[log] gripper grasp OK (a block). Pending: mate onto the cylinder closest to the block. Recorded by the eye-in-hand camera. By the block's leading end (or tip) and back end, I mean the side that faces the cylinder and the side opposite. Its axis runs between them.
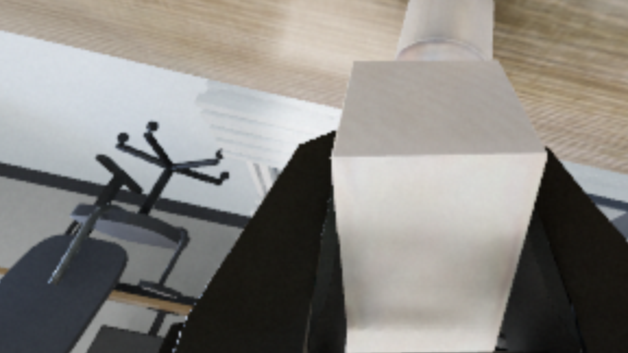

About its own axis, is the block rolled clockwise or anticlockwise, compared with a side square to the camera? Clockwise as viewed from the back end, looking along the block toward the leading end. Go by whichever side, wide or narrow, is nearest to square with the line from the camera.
Clockwise

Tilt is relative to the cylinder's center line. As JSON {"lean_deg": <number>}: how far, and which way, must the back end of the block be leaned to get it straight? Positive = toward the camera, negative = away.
{"lean_deg": -22}

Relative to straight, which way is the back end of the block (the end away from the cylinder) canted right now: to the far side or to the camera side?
Camera side

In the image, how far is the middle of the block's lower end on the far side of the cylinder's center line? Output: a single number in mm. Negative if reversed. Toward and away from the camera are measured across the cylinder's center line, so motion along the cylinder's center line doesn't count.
0

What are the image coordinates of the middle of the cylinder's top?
(441, 73)

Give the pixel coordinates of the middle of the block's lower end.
(419, 170)

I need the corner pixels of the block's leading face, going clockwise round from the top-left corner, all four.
(352, 56), (498, 58), (466, 251), (360, 253)

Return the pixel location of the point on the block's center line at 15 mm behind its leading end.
(423, 223)

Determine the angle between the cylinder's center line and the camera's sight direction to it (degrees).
52

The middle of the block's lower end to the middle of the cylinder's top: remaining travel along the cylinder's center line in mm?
31 mm

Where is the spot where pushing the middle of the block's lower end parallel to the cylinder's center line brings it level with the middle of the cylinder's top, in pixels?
(434, 72)
